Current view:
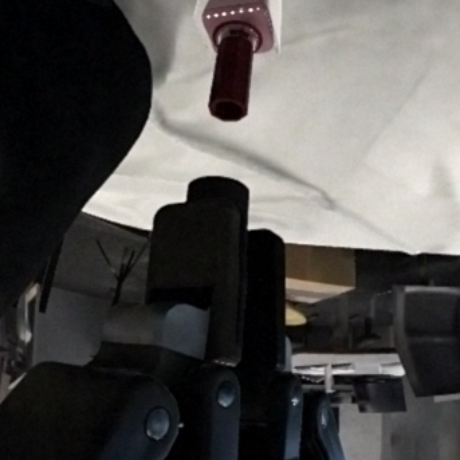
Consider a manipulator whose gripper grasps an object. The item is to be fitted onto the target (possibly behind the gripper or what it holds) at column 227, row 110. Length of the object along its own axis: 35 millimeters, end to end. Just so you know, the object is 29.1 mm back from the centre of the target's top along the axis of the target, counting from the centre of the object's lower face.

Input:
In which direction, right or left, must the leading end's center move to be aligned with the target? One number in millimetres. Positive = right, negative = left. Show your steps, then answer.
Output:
Leading end at (218, 189), target at (227, 110)
Gap along the axis ≈ 29.1 mm
Pushed straight on, it lands at (229, 104)
Its miss has a component of 0.9 px right
Scale that way ≈ 3.23 px/mm
Offset = 0.9 / 3.23 = 0.3 mm
Final answer: -0.3

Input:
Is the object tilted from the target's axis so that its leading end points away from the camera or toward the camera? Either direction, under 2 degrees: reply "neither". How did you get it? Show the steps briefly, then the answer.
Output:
If it were straight, the object would be seen about 64° from end-on
It's seen about 64° from end-on
Its back end leans 64 - 64 = 0°
Final answer: neither

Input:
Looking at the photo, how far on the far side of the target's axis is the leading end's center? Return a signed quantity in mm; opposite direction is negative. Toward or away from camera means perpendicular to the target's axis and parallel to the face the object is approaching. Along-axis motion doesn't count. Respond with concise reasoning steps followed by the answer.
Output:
Leading end at (218, 189), target at (227, 110)
Gap along the axis ≈ 29.1 mm
Pushed straight on, it lands at (229, 104)
Its miss has a component of 5.8 px toward the camera
Scale that way ≈ 1.93 px/mm
Offset = 5.8 / 1.93 = 3.0 mm
Final answer: -3.0
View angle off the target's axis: 54 degrees
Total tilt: 2 degrees
